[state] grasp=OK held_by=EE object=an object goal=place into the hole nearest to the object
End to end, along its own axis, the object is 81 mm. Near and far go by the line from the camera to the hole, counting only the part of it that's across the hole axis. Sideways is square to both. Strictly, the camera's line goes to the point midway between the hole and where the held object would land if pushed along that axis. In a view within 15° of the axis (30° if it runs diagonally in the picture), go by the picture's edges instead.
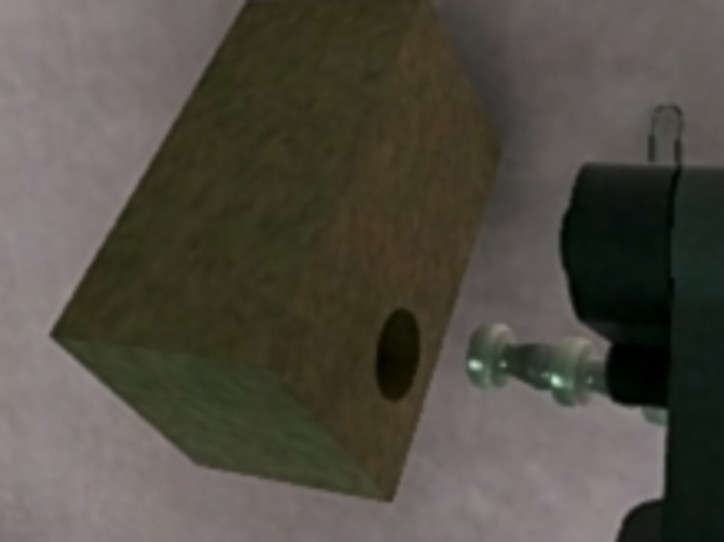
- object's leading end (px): [479, 354]
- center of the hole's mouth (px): [398, 354]
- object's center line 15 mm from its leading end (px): [553, 367]
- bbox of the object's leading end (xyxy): [463, 321, 494, 386]
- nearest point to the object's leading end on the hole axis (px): [474, 363]
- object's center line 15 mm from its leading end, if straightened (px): [556, 363]
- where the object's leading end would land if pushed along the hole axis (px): [404, 345]
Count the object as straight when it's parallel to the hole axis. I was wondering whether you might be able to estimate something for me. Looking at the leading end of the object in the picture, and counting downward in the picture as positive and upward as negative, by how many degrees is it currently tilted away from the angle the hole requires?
-3°
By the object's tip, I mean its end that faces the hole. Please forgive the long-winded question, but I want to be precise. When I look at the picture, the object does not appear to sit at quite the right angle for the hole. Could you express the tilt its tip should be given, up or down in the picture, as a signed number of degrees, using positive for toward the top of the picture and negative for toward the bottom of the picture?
-3°
